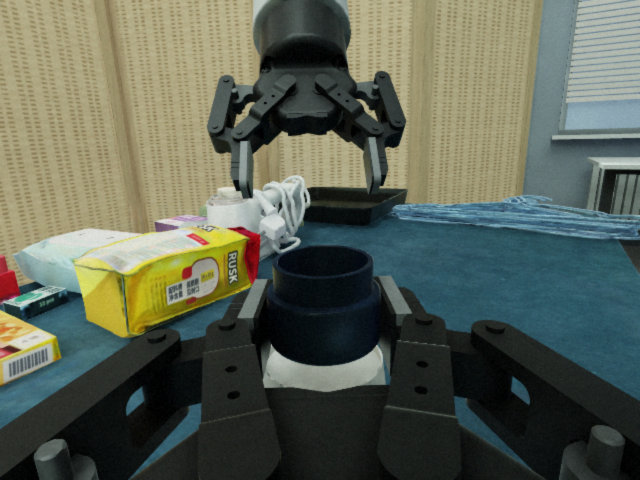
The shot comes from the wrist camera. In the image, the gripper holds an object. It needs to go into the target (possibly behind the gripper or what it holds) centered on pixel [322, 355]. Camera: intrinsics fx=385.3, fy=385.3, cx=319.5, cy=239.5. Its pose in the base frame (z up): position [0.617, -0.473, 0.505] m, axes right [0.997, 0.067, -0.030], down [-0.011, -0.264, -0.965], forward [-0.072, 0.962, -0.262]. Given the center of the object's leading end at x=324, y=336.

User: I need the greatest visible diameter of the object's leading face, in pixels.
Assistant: 109 px
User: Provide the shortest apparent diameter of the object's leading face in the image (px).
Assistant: 57 px
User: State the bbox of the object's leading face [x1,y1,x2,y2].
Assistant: [270, 311, 379, 369]
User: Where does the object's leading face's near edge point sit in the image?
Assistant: x=326, y=369
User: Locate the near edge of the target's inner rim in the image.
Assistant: x=323, y=393
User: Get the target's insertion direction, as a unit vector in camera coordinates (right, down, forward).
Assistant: [0.03, 0.96, 0.26]
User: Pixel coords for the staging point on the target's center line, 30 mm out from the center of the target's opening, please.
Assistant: x=320, y=293
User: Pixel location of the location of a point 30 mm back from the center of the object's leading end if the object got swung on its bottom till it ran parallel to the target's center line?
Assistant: x=322, y=261
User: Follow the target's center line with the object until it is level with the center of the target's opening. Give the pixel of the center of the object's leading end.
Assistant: x=326, y=385
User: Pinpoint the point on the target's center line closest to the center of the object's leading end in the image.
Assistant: x=321, y=311
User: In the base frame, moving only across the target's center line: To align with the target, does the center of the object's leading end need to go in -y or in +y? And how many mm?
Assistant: +y, 21.0 mm
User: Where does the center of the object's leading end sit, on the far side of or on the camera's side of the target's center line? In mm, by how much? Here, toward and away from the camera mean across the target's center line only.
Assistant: camera's side, 21.1 mm
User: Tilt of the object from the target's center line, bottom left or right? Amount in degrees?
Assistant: left, 0.1 degrees
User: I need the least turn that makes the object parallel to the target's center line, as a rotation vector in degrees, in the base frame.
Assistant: [-1, 0, 0]
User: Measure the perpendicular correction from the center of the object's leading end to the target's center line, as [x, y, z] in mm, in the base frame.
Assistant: [-2.7, 21.0, 0.0]
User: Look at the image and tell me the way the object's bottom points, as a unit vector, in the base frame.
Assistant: [0.00, 0.02, -1.00]
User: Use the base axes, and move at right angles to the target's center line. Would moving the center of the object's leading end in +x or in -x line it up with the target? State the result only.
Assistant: -x
